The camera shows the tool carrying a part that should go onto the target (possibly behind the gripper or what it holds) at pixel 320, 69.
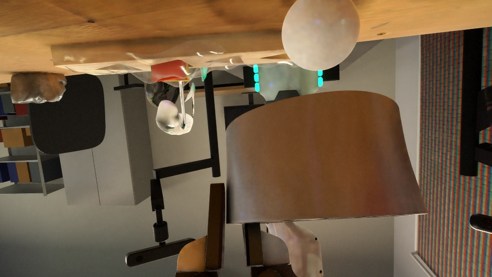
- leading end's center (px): (306, 131)
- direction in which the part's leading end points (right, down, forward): [-0.06, -0.94, 0.33]
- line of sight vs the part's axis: 70.5°
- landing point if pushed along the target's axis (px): (303, 70)

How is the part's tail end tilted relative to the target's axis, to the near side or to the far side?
near side

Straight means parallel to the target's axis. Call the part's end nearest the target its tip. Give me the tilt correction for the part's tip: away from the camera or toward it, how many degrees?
Toward the camera, 25.7°

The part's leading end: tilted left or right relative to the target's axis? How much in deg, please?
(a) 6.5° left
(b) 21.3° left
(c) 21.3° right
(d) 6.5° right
a

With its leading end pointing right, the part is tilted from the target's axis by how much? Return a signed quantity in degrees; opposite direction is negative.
-6.5
